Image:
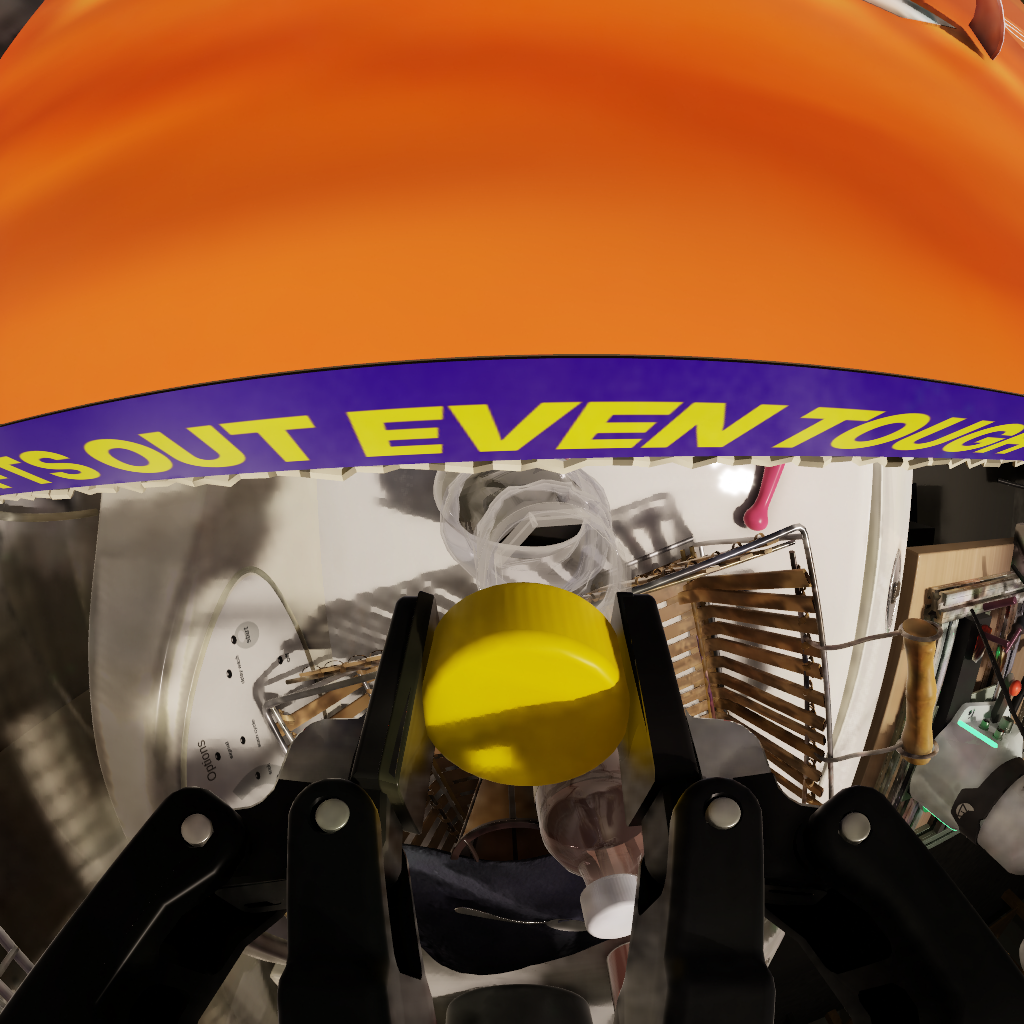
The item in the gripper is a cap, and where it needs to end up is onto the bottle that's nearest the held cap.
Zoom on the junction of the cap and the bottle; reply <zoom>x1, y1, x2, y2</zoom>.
<zoom>350, 460, 710, 820</zoom>
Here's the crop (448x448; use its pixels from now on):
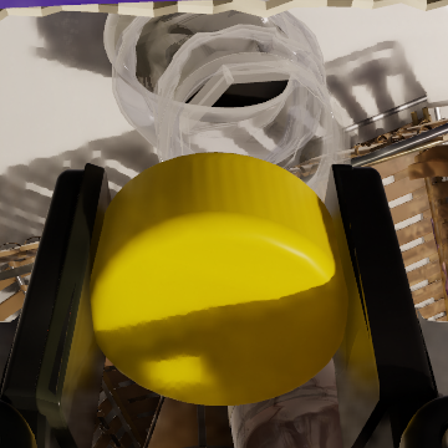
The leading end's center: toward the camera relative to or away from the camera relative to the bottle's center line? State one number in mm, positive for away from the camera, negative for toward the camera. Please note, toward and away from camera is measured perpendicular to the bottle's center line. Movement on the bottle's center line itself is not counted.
7.9
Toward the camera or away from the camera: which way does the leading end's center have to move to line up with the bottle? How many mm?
7.9 mm toward
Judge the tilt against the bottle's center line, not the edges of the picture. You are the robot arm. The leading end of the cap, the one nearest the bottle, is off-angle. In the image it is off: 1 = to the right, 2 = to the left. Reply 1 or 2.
1
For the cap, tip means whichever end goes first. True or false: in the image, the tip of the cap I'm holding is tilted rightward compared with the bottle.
True
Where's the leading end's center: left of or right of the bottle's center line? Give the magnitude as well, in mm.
11.3 mm left
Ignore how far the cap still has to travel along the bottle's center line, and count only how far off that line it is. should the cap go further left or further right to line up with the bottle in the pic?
further right
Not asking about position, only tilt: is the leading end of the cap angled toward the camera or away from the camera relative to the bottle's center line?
toward
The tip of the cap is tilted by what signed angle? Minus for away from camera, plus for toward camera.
+13°
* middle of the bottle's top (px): (267, 157)
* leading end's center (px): (218, 253)
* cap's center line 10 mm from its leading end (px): (218, 299)
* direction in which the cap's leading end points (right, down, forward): [0.03, -0.38, 0.92]
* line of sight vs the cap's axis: 39°
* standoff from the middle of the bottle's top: 14.4 mm
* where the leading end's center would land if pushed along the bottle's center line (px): (213, 217)
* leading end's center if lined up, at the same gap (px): (280, 185)
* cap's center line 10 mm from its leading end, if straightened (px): (223, 285)
